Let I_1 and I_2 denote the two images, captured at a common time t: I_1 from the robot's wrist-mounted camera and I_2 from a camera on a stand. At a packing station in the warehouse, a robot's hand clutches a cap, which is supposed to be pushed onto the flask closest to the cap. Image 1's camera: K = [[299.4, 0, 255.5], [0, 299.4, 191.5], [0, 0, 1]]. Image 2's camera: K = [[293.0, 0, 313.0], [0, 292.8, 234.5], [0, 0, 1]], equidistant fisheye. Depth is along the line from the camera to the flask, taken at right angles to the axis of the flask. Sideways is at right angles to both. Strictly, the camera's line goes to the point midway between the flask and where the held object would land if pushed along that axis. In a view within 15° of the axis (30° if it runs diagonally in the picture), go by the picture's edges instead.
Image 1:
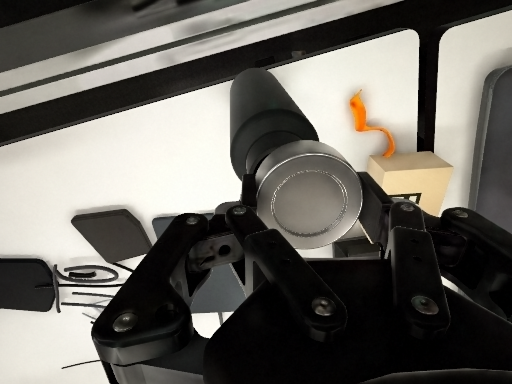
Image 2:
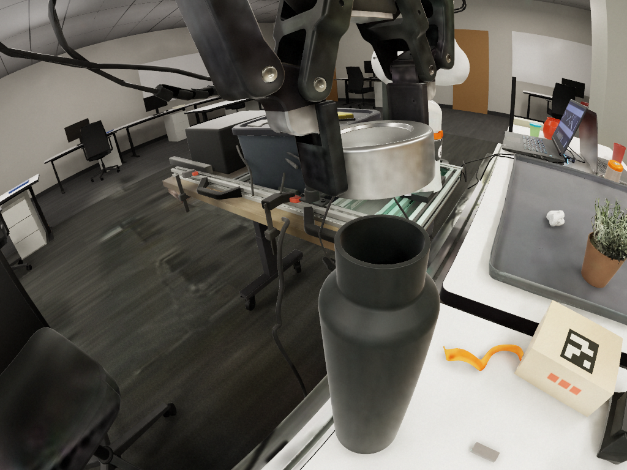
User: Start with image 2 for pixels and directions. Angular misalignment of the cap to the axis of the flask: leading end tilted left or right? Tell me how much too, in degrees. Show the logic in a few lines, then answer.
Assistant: Leading end at (376,175)
20 mm back along its center line: (371,135)
If it were straight, that would be at (375,135)
The difference has a component of 4.1 px left
At about 2.18 px/mm, that's 4.1 / 2.18 = 1.9 mm
Its rear end leans asin(1.9 / 20) = 5° that way, so its leading end points right
=> right, 5°
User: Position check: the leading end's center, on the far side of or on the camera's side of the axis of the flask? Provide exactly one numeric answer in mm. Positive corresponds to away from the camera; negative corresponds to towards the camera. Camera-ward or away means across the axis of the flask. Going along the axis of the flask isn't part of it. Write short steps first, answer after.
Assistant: Image 2: leading end at (376,175), flask at (382,237)
Image 1: leading end at (302,187), flask at (283,179)
Let g be the gap along the axis, d the offset away from image 2's camera, and s the offset to the right in image 2
s ≈ -3.1 mm
In image 2 it looks 29.8 mm out along the axis: 0.84 g + 0.55 d + 0.01 s = 29.8
In image 1 it looks 8.5 mm across the axis (right is positive): 0.92 d + 0.39 s = 8.5
Solving: g = 28.6 mm, d = 10.6 mm
=> +10.6
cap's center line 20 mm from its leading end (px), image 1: (308,203)
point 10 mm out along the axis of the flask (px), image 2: (383,220)
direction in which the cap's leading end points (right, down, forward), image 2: [0.19, 0.85, 0.50]
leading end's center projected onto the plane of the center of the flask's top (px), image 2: (376,226)
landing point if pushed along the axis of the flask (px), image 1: (293,166)
